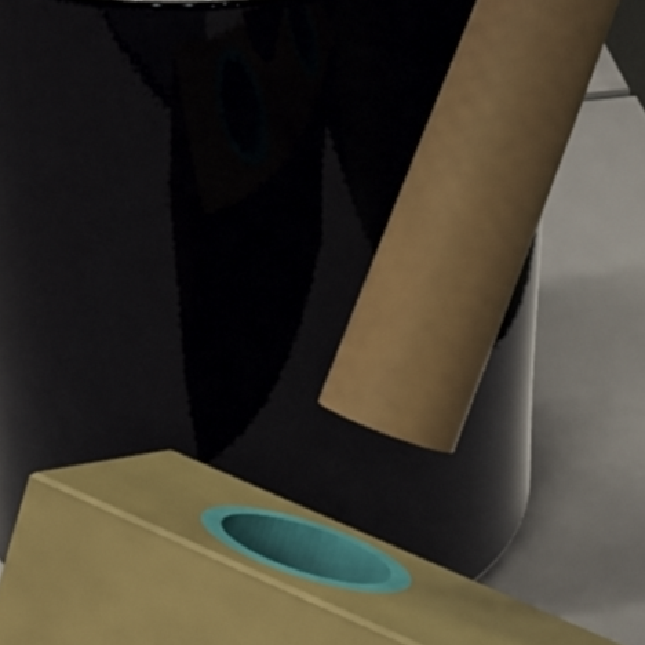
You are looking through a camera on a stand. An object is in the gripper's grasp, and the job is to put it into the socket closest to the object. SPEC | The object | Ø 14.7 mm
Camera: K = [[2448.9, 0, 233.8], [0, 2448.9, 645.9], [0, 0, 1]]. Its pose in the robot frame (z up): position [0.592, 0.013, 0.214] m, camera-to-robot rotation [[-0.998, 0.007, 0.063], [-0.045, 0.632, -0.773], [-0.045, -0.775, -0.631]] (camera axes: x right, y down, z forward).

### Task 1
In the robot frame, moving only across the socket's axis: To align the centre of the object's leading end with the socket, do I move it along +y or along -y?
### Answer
-y
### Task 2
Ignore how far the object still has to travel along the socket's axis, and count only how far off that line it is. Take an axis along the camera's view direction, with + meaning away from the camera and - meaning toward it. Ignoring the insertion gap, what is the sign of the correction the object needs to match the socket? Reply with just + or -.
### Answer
+
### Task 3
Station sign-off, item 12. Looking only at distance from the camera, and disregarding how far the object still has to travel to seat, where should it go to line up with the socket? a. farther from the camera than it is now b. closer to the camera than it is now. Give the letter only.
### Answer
a
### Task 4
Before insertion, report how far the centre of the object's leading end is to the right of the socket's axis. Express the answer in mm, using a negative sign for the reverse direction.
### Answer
+3.9
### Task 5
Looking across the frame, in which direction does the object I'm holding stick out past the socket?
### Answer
To the right.
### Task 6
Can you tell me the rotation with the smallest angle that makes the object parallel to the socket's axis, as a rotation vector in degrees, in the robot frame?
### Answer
[-5, 3, -1]
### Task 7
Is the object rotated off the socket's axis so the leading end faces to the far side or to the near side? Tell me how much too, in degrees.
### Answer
Near side, 6 deg
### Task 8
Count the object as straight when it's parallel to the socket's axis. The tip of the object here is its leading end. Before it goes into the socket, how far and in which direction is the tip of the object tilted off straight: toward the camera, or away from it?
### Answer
6° toward the camera
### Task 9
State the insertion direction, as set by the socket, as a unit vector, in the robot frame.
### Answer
[0.32, 0.35, -0.88]
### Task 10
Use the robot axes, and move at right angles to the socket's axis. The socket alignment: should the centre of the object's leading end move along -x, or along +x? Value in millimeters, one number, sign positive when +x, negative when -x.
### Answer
+3.5
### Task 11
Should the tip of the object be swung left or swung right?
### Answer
It should be swung right.
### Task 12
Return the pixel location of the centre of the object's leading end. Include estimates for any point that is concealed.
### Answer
x=385, y=426
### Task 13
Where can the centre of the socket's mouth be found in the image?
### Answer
x=306, y=548
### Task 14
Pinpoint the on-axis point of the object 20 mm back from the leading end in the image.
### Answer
x=457, y=240
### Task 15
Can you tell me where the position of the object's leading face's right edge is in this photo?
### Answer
x=453, y=451
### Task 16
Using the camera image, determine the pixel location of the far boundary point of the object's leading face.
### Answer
x=387, y=419
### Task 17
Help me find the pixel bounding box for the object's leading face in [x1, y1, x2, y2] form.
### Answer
[318, 400, 453, 452]
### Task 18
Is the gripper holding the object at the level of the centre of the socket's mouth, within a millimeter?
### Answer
No
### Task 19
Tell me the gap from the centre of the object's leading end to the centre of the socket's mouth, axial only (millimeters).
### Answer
15.5 mm
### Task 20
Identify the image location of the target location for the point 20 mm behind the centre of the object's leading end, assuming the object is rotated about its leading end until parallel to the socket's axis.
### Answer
x=447, y=238
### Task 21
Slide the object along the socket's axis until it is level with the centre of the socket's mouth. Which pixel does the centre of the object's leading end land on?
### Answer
x=339, y=565
